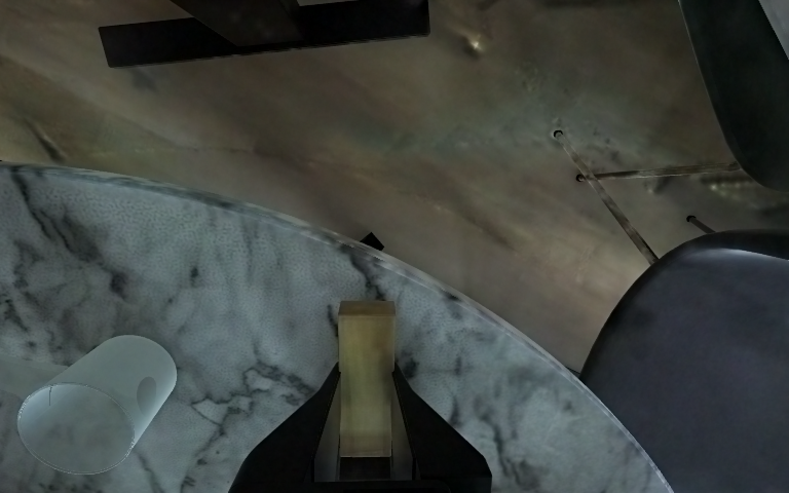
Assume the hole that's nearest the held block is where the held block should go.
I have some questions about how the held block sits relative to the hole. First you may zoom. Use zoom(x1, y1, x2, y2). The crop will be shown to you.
zoom(260, 253, 500, 493)
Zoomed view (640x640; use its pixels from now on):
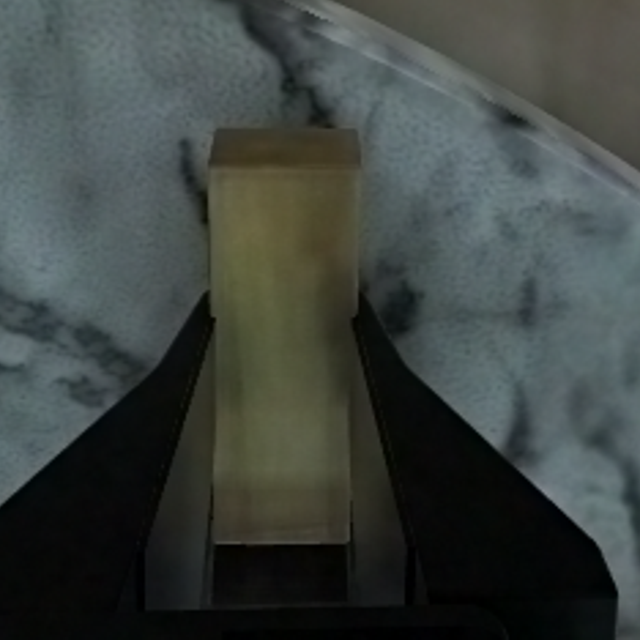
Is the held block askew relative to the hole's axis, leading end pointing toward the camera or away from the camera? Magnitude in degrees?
toward, 22 degrees
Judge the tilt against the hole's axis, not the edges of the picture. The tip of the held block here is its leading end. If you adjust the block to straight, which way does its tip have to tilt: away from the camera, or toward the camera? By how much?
Away from the camera, 22 degrees
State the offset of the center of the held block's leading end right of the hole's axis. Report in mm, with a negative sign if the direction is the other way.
0.7
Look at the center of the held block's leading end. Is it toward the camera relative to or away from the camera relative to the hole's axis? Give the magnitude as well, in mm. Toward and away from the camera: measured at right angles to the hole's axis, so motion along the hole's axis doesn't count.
away, 5.8 mm
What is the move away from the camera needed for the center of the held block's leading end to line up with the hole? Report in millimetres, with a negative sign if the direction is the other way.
-5.8
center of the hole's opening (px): (279, 558)
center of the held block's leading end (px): (282, 515)
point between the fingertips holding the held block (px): (290, 322)
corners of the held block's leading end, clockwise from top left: (219, 487), (347, 486), (349, 545), (212, 546)
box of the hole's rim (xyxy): [206, 513, 351, 606]
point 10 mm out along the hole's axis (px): (279, 534)
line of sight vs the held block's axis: 46 degrees
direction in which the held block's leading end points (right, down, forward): [-0.03, 0.95, 0.30]
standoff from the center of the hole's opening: 4.2 mm
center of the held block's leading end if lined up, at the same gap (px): (279, 548)
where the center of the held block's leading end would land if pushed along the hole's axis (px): (282, 525)
